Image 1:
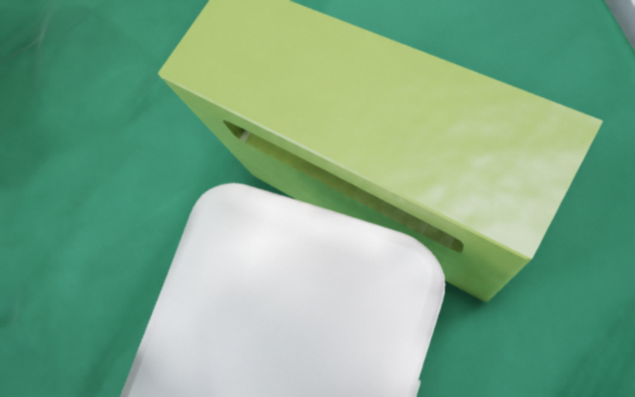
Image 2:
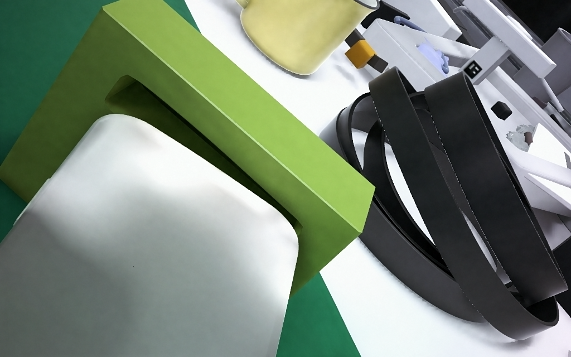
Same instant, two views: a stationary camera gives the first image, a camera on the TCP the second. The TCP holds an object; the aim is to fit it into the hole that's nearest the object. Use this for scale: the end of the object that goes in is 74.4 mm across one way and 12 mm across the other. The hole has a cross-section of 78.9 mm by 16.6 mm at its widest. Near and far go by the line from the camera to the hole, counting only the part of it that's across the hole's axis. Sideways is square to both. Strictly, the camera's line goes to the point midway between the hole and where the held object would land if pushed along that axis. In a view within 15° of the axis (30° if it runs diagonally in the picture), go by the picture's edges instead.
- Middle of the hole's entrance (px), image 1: (334, 182)
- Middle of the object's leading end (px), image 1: (323, 209)
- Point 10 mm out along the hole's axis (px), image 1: (316, 212)
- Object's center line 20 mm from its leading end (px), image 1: (298, 278)
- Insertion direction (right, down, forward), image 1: [0.51, -0.84, 0.16]
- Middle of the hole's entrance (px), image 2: (204, 164)
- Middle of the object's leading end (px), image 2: (205, 173)
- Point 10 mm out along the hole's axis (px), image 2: (194, 176)
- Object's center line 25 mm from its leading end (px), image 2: (183, 222)
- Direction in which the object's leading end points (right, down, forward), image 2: [0.15, -0.57, 0.80]
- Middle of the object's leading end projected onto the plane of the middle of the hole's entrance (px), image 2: (214, 163)
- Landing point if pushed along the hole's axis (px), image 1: (339, 182)

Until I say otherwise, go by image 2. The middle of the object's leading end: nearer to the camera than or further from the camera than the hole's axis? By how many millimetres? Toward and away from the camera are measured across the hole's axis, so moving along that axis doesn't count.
2.7 mm nearer

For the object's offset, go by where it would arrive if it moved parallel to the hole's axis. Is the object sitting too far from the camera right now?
No

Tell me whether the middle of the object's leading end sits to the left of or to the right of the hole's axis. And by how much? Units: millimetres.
2.1 mm right

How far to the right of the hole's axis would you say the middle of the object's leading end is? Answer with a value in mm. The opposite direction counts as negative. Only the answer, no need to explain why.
2.1

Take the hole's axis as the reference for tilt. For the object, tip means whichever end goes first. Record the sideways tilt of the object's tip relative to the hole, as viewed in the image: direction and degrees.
Left, 11°

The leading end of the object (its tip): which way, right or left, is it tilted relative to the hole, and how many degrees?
Left, 11°

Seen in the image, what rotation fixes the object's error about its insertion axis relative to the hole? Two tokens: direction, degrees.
clockwise 2

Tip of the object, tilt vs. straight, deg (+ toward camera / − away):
5°

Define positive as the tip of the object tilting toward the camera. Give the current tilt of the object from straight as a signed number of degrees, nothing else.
5

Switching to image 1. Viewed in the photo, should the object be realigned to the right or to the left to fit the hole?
Left

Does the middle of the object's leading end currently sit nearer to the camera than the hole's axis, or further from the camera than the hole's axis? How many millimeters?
3.2 mm nearer

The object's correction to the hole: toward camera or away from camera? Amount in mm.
Away from camera, 3.2 mm.
